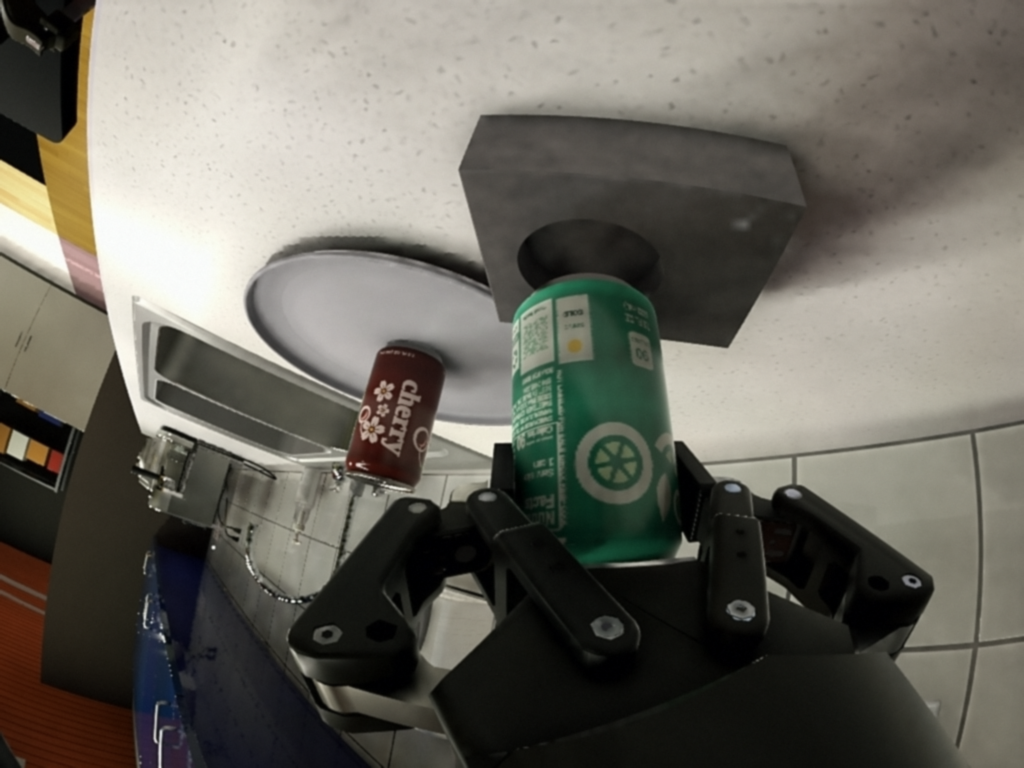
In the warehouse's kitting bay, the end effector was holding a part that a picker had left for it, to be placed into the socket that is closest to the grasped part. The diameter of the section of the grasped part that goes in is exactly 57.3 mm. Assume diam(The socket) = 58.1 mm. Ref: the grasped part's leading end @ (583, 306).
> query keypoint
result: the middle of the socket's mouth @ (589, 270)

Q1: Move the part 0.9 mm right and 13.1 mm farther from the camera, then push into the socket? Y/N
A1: No. That move goes the wrong way. Tilt the part's tail end 10° left, pivoting on its leading end. Move the part 0.9 mm right and 13.1 mm closer to the camera. Then slide it straight in.
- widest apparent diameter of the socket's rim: 147 px
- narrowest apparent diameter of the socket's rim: 90 px
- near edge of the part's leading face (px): (587, 271)
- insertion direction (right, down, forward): [0.18, -0.91, 0.38]
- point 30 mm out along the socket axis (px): (582, 335)
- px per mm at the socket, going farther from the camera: 1.5
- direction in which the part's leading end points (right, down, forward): [0.01, -0.91, 0.41]
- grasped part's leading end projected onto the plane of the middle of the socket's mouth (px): (585, 288)
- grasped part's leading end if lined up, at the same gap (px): (587, 288)
